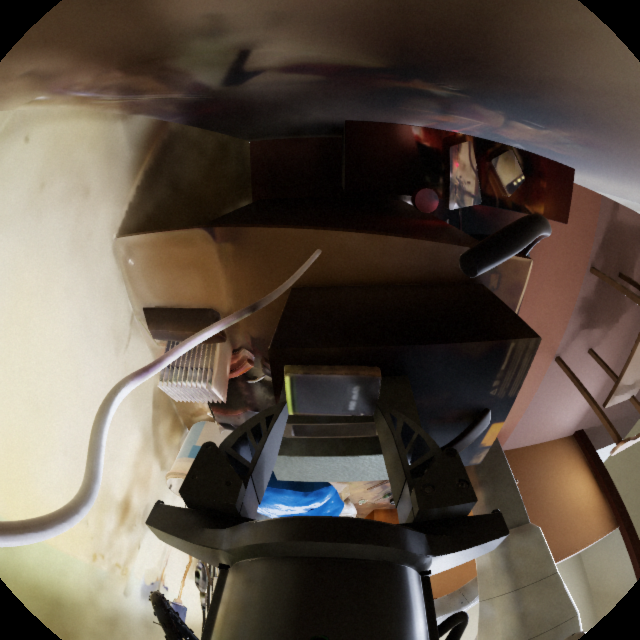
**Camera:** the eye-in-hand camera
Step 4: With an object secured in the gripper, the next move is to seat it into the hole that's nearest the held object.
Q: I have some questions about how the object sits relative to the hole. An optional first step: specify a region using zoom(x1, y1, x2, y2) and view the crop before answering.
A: zoom(270, 330, 450, 510)
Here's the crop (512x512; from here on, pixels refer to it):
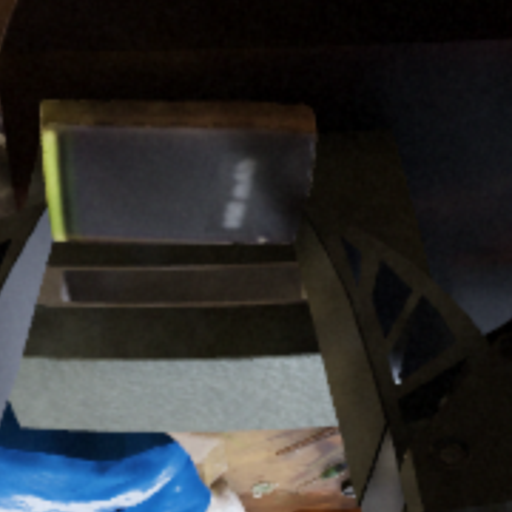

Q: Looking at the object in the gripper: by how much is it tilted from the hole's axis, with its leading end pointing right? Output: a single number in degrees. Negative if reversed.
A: -1

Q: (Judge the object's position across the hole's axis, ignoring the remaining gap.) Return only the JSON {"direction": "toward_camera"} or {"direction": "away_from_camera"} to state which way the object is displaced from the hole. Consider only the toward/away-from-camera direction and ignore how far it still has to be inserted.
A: {"direction": "toward_camera"}

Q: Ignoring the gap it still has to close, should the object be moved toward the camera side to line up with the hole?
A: No
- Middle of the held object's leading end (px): (177,237)
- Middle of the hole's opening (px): (183,286)
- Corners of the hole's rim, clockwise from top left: (62,269), (306,264), (310,298), (57,302)
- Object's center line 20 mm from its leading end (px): (174,176)
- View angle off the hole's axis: 38°
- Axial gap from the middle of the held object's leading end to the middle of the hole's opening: 20.7 mm
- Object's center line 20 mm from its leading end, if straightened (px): (172,175)
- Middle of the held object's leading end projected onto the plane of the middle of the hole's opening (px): (182,292)
